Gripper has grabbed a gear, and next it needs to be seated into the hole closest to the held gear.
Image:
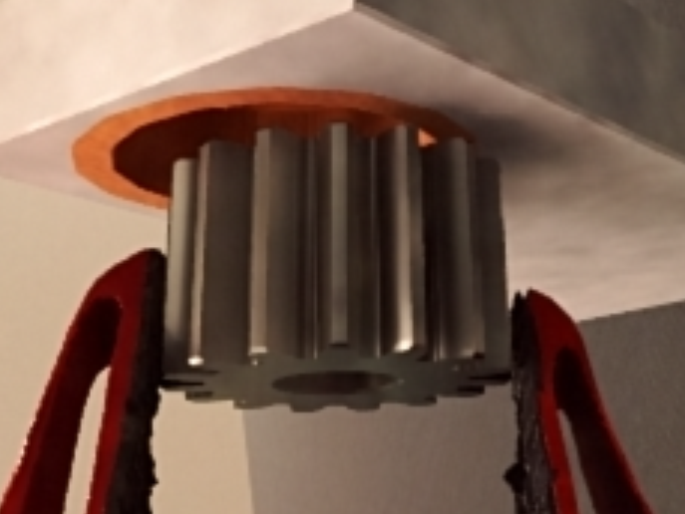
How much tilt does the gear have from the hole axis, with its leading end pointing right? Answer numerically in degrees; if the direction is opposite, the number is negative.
1

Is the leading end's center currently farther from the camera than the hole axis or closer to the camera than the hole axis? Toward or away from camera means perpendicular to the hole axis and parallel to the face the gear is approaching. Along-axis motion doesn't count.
closer

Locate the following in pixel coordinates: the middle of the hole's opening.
[277, 161]

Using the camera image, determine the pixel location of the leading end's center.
[336, 177]

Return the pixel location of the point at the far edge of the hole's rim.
[280, 209]

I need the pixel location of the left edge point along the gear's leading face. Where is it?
[169, 178]

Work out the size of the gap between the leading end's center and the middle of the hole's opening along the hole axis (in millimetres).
4.2

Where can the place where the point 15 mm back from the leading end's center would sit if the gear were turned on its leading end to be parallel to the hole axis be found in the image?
[337, 295]

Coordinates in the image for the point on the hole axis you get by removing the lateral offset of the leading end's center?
[277, 192]

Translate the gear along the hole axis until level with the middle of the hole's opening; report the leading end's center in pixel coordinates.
[336, 145]

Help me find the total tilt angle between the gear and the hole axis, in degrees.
1
